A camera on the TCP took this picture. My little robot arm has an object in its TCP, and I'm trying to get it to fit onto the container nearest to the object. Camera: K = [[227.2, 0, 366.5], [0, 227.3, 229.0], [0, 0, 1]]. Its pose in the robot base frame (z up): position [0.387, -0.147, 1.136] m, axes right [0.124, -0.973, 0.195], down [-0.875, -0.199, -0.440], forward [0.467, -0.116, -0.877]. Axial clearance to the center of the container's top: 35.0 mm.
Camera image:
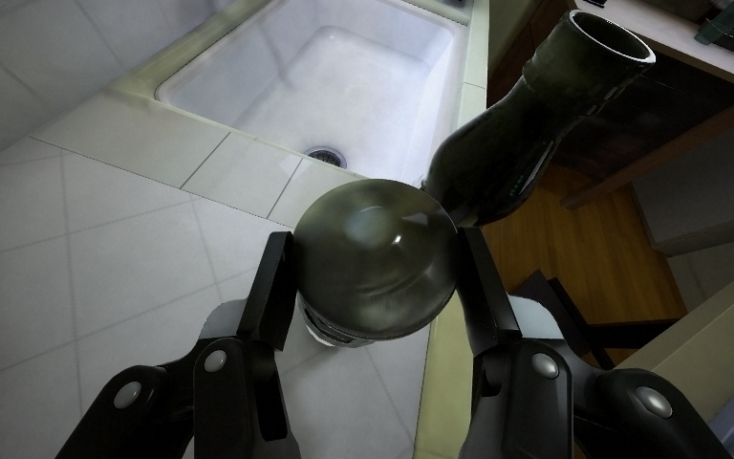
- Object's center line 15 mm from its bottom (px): (374, 237)
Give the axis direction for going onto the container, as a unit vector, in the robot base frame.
[0.00, 0.00, -1.00]
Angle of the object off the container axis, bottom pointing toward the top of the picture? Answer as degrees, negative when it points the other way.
-6
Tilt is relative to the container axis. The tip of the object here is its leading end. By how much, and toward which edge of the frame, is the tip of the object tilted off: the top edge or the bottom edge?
6° toward the bottom edge
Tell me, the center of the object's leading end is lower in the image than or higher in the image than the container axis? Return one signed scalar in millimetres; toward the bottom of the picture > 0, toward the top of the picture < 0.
-2.6
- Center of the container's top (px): (356, 280)
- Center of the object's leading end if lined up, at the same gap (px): (369, 260)
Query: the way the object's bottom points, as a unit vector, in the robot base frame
[-0.07, -0.25, -0.97]
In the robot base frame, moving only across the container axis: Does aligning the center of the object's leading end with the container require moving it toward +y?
Yes
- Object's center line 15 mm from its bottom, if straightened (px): (383, 241)
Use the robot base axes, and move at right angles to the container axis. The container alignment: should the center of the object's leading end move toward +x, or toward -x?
-x
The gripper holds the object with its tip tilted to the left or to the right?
The tip is tilted to the right.
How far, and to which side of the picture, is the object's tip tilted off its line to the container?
14° to the right
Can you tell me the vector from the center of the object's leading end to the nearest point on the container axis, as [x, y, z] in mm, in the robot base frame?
[-2.9, 2.0, 0.0]
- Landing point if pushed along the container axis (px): (361, 275)
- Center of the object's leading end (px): (374, 254)
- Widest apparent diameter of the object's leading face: 159 px
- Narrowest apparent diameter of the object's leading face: 145 px
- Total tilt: 15°
